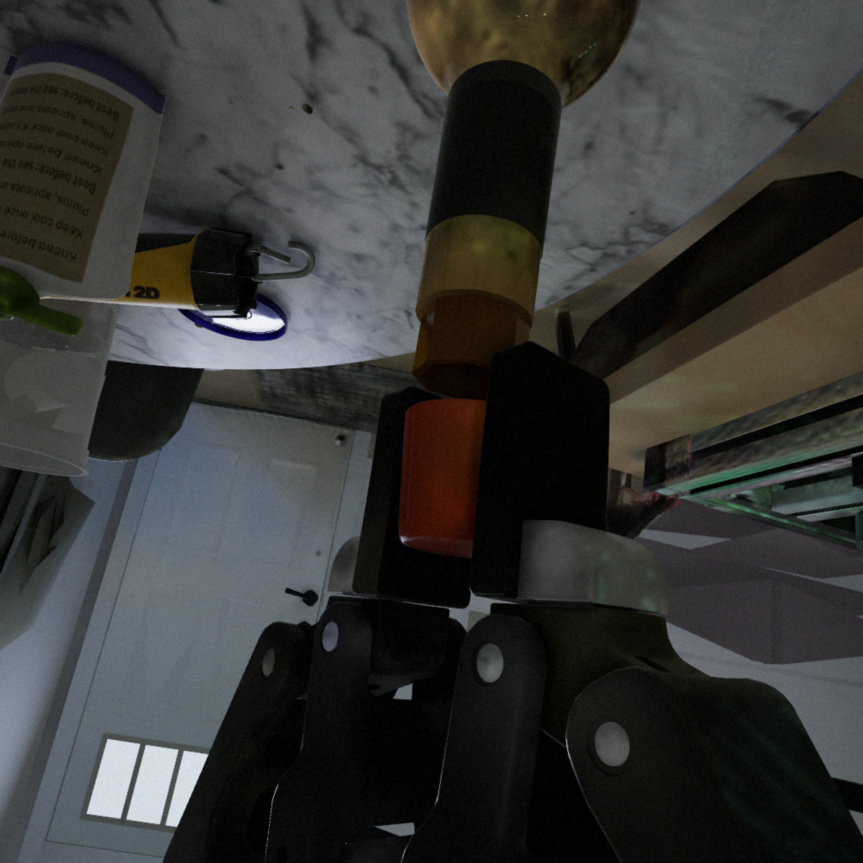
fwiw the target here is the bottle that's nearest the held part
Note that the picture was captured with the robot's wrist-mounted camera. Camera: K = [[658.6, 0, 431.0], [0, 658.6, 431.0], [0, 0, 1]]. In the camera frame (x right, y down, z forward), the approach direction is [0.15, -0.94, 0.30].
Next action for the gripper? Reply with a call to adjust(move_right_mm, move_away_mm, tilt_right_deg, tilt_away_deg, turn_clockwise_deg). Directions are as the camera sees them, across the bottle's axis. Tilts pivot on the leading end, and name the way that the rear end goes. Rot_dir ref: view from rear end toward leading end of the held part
adjust(-2.1, -0.9, -1, -1, 0)
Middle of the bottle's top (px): (467, 381)
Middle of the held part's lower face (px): (474, 422)
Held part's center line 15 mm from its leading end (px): (464, 510)
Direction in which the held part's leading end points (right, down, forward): [0.13, -0.95, 0.29]
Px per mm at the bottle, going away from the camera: 2.2
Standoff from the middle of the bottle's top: 6.7 mm
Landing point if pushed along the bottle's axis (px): (479, 385)
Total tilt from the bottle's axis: 1.3°
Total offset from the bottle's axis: 2.3 mm
